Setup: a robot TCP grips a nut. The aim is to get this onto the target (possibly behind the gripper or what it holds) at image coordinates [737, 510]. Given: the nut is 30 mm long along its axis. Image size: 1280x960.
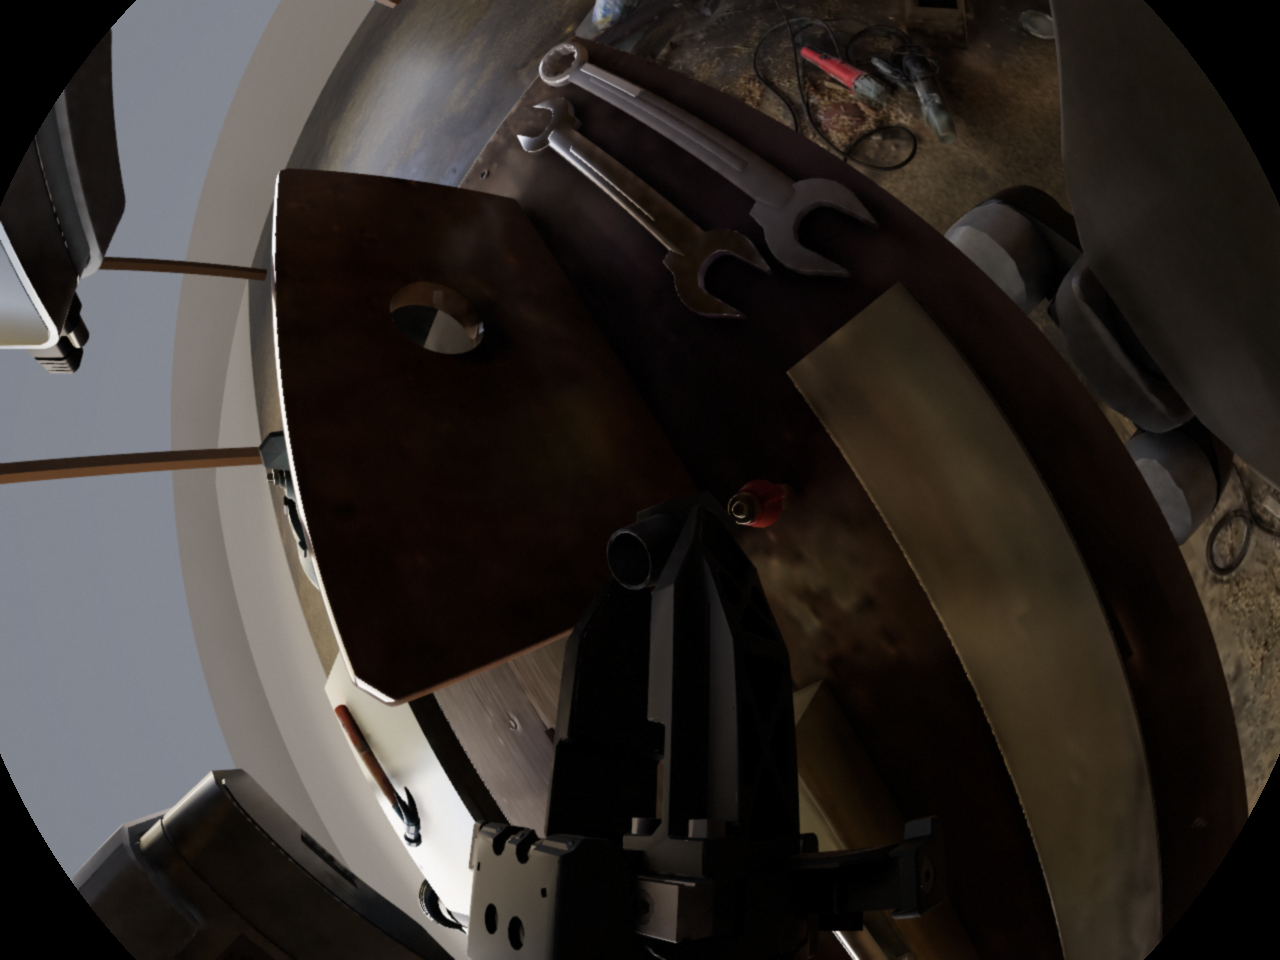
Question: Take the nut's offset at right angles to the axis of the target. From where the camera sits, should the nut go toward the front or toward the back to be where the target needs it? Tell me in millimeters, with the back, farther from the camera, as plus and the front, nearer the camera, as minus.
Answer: +2.3 mm
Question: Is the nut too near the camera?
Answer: Yes
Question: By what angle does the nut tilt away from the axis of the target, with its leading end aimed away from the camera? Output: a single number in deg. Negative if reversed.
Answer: -7
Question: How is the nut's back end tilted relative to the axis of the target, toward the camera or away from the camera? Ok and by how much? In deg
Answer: away, 7 degrees
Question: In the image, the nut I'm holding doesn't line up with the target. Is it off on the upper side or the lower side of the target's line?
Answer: lower
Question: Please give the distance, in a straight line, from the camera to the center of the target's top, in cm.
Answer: 16.4 cm
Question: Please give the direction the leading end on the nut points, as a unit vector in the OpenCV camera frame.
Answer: [0.66, -0.11, 0.74]
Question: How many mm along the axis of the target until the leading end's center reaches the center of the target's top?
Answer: 33.4 mm
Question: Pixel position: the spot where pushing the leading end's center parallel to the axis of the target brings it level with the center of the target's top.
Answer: (746, 518)
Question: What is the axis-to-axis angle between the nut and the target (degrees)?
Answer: 7 degrees
